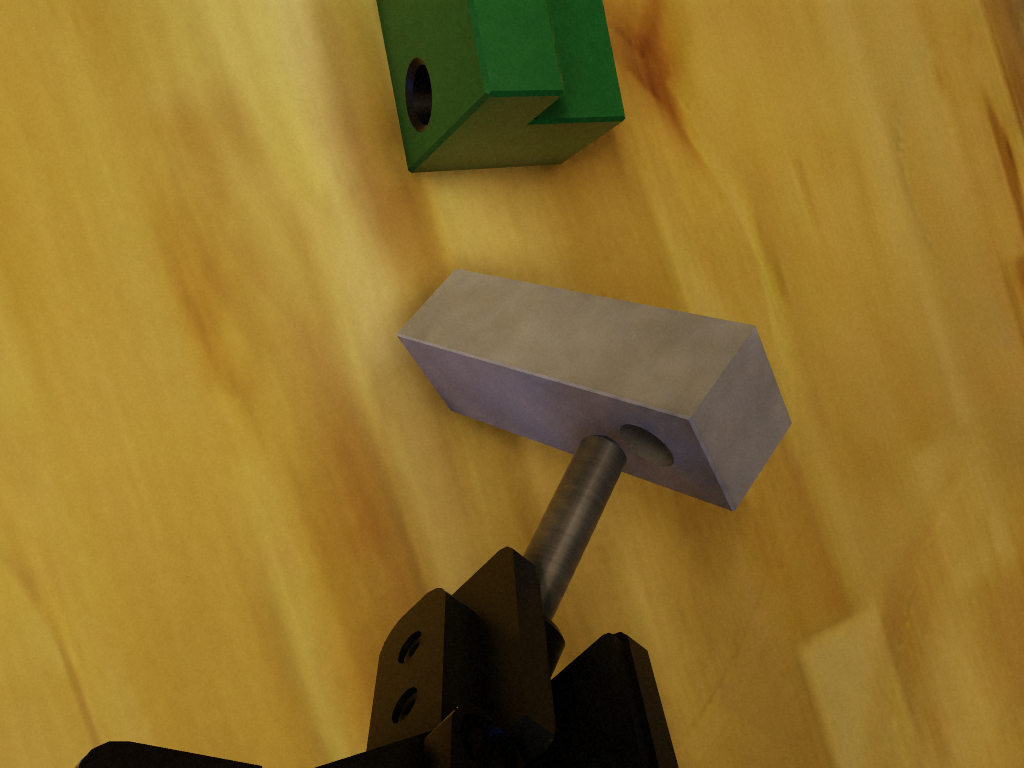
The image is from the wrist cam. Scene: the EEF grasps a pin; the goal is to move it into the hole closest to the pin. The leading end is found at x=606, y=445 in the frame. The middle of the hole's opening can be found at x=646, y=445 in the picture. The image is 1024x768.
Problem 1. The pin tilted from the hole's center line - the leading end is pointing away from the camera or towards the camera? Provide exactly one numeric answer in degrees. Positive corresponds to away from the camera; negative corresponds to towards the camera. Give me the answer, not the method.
8
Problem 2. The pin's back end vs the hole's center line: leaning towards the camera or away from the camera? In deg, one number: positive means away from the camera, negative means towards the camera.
-8
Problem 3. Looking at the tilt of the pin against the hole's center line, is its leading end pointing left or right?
left
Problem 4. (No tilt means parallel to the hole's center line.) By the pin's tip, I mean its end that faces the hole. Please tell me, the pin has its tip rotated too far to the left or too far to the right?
Too far to the left.
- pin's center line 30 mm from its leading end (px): x=544, y=571
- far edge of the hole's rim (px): x=638, y=455
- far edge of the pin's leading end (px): x=599, y=456
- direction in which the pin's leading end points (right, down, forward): [0.43, -0.74, 0.51]
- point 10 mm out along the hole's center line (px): x=619, y=483
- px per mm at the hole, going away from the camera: 2.0
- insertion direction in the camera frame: [0.59, -0.72, 0.37]
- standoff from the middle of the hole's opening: 4.9 mm
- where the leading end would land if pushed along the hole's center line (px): x=619, y=427
